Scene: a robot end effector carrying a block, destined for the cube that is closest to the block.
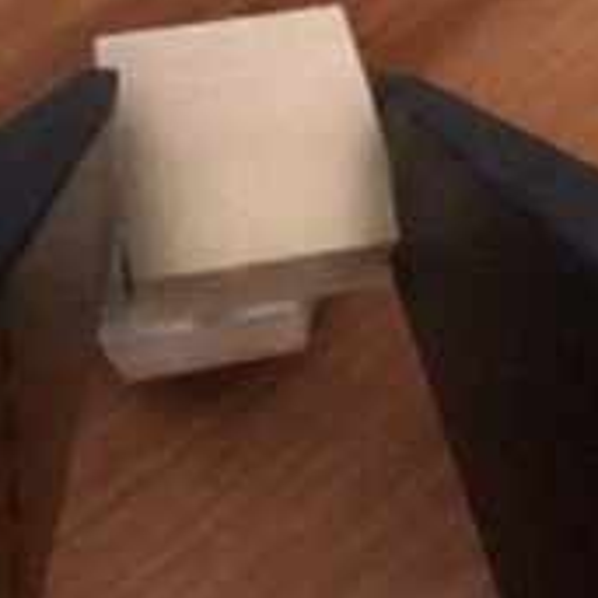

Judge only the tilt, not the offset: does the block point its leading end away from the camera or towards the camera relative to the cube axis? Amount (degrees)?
Towards, 3°
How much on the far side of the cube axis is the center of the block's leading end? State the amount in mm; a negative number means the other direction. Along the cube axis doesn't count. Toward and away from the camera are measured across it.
-3
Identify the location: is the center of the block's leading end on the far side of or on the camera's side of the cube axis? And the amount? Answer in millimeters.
Camera's side, 3 mm
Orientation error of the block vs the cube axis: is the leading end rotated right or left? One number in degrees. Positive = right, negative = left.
-5
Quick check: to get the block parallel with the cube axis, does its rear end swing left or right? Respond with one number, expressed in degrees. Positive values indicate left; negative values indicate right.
5
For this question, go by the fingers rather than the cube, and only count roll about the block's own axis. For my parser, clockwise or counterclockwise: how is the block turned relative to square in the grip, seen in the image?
counterclockwise
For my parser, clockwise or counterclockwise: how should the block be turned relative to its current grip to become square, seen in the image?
clockwise
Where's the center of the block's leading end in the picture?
(234, 188)
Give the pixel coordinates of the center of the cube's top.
(188, 219)
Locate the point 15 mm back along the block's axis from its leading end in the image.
(245, 133)
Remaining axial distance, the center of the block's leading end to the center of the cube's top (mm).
19 mm
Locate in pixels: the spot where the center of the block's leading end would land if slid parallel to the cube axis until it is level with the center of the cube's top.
(235, 235)
